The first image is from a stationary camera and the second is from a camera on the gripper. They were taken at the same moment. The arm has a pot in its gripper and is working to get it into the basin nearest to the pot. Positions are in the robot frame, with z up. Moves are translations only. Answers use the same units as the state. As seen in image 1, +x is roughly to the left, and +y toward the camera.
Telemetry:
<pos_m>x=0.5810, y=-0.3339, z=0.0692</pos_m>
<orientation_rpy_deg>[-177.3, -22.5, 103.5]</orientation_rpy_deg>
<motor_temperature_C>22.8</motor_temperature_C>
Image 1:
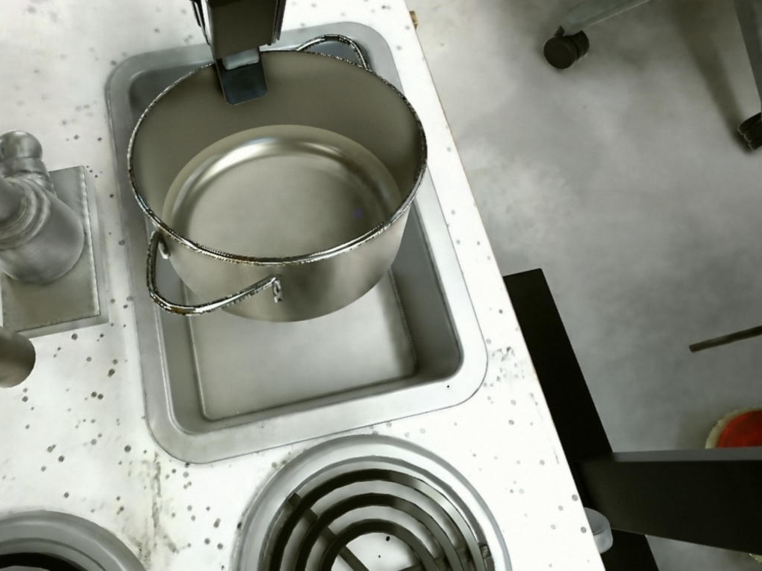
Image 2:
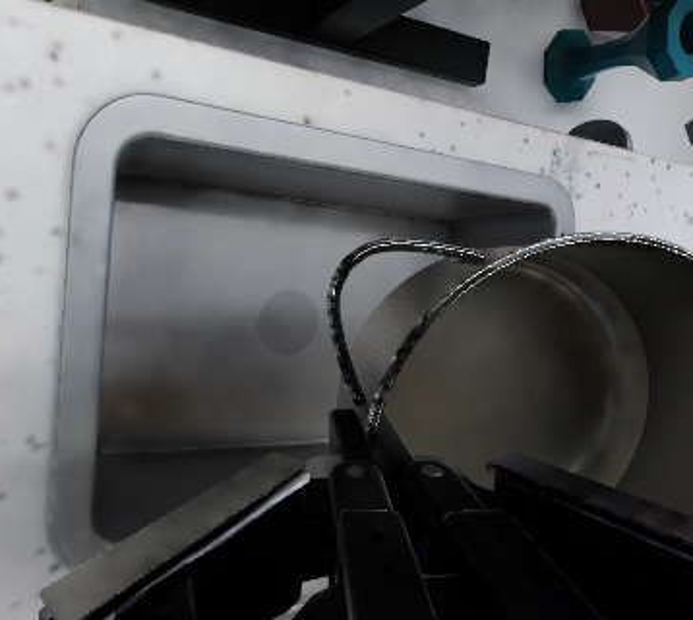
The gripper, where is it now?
x=0.5810, y=-0.3339, z=0.0692
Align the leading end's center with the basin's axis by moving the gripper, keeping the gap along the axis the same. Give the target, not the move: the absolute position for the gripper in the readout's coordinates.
x=0.5795, y=-0.3606, z=0.0692
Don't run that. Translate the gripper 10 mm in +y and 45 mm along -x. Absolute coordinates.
x=0.5360, y=-0.3239, z=0.0692
